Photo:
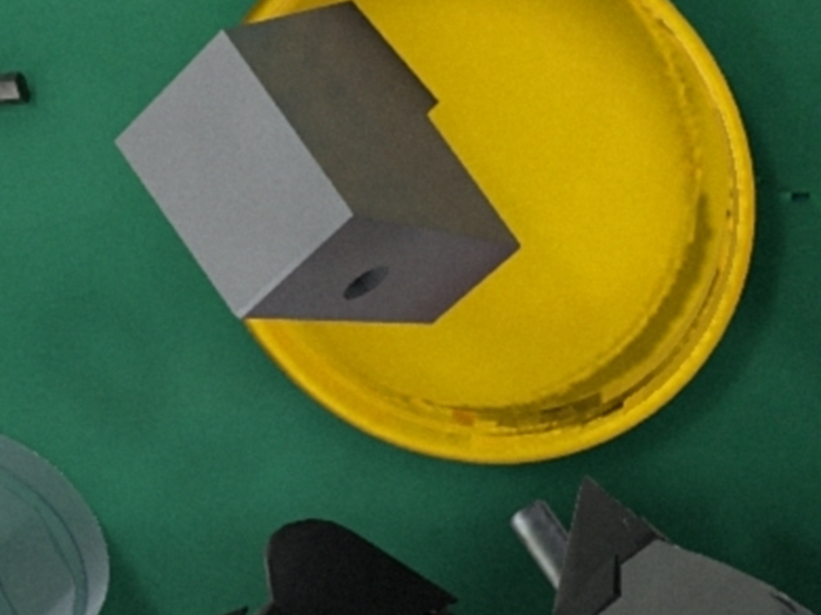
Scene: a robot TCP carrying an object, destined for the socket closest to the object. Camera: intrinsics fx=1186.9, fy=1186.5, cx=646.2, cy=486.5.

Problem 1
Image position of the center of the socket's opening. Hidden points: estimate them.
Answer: (366, 282)
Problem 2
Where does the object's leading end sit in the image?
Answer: (525, 509)
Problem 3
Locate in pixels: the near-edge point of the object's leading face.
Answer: (523, 507)
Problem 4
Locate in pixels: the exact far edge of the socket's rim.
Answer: (371, 290)
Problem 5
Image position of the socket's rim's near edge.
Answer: (360, 275)
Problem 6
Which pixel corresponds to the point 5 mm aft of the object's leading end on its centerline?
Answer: (550, 545)
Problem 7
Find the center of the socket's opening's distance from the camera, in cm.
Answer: 14.6 cm
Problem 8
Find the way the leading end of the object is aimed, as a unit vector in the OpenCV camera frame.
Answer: [-0.58, -0.81, 0.06]
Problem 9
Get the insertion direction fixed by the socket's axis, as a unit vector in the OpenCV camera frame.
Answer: [-0.58, -0.81, 0.07]
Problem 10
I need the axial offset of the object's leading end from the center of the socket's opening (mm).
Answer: 33.0 mm
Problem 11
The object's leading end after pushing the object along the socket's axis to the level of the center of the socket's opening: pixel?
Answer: (362, 279)
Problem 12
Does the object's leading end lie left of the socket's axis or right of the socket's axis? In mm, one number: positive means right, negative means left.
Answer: -0.1
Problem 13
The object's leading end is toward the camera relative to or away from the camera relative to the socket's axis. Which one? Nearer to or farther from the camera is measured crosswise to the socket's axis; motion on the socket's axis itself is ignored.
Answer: toward
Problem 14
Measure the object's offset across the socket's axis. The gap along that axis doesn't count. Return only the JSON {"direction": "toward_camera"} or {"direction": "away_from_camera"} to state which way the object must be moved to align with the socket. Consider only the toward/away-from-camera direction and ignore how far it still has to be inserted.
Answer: {"direction": "away_from_camera"}
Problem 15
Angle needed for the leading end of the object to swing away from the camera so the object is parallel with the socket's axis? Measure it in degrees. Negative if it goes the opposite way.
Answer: 1
